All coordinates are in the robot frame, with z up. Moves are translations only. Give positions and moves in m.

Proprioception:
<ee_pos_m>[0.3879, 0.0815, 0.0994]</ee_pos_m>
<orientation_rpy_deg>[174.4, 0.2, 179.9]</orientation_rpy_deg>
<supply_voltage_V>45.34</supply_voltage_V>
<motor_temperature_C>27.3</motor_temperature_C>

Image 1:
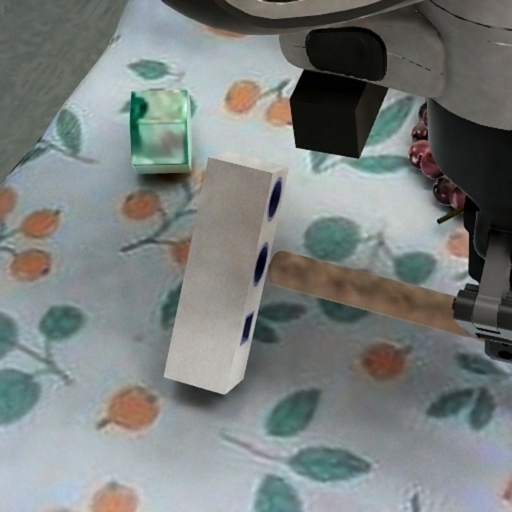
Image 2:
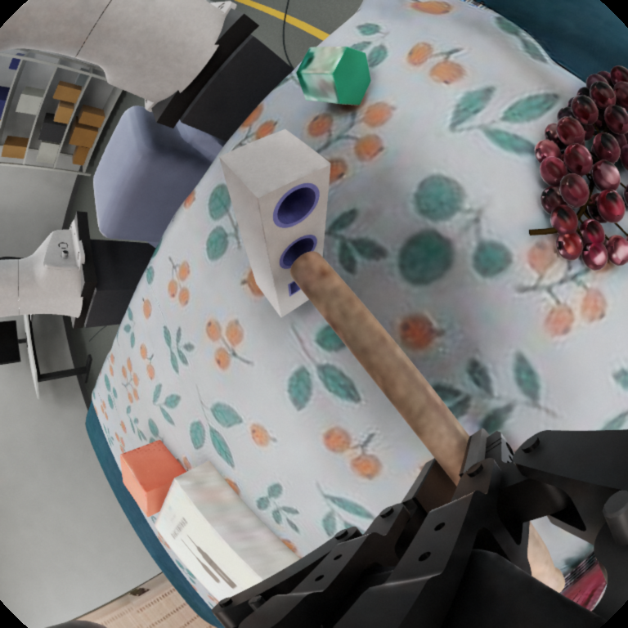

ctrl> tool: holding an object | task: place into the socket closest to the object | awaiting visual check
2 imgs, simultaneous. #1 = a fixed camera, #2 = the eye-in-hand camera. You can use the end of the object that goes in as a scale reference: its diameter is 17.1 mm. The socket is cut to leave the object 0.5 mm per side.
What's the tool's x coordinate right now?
0.3879 m
